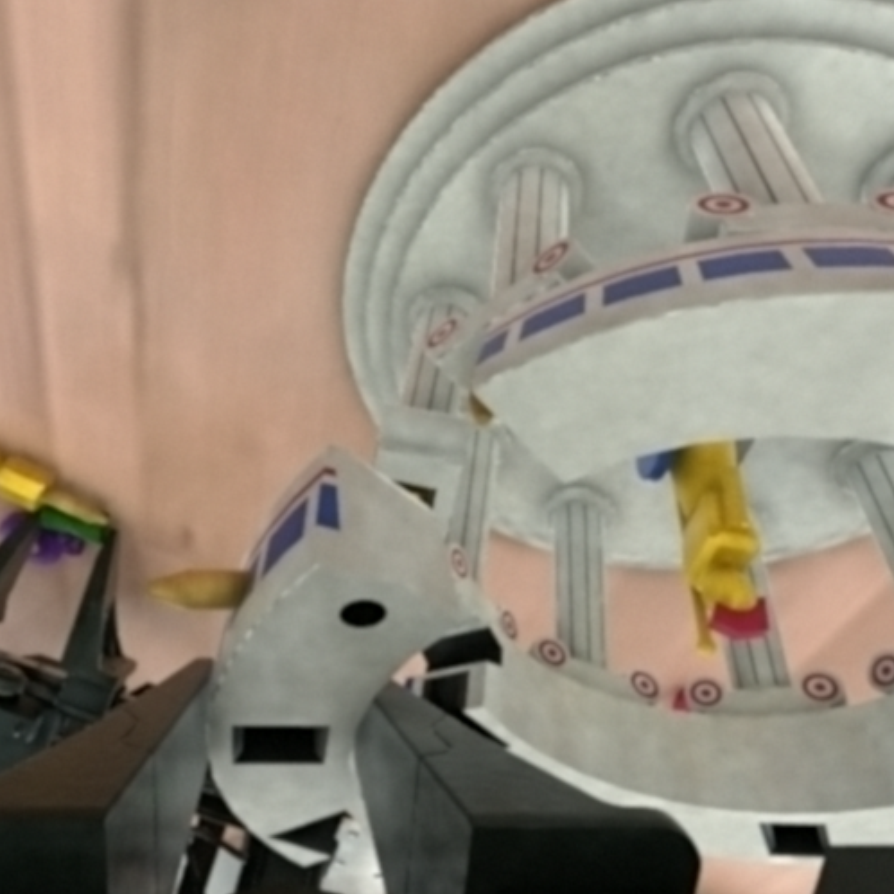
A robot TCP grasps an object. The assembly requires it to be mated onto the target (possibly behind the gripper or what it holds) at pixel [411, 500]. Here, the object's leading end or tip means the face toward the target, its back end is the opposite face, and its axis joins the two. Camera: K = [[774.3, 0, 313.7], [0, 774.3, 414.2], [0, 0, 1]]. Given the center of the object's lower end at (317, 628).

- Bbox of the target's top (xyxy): [363, 446, 465, 550]
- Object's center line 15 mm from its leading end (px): (320, 689)
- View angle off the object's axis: 55°
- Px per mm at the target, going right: 3.9
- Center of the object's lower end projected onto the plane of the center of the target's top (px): (356, 493)
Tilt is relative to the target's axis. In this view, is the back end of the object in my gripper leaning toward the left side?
No
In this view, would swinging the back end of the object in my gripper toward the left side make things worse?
No
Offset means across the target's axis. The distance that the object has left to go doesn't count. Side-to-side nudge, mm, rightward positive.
14.3 mm
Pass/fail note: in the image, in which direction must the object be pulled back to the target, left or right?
Right
